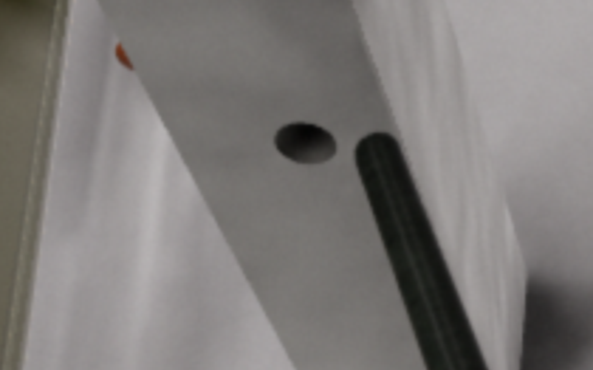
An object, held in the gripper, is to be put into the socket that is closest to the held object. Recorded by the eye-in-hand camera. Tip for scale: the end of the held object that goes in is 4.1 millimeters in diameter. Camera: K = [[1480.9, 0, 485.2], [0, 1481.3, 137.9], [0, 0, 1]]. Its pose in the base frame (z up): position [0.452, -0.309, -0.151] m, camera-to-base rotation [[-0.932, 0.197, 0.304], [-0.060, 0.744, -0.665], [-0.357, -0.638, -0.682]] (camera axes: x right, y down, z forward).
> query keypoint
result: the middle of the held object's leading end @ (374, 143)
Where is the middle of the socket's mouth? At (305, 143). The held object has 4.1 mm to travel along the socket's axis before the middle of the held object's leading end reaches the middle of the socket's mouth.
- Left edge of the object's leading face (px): (350, 144)
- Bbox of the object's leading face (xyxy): [350, 125, 397, 161]
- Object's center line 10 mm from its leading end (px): (406, 231)
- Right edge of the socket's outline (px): (336, 149)
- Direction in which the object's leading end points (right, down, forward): [-0.30, -0.67, 0.68]
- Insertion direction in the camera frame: [0.08, -0.75, 0.66]
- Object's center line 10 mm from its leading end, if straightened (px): (357, 241)
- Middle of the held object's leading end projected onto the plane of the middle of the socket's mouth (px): (380, 105)
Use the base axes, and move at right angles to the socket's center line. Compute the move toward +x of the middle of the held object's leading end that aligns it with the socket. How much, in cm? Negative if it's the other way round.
0.82
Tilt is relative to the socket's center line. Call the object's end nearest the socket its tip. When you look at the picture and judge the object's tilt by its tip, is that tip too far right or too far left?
The tip is too far left.
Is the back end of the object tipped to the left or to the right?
right
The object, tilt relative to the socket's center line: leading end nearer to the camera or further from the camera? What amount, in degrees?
8 deg further
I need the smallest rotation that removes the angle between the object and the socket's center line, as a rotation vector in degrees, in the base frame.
[4, 0, -22]
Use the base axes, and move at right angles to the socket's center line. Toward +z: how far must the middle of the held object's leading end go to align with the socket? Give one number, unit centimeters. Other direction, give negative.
-0.26
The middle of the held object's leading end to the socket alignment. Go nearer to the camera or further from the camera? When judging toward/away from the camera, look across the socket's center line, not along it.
Further
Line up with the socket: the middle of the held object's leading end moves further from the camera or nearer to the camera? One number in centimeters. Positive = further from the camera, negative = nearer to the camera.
0.65
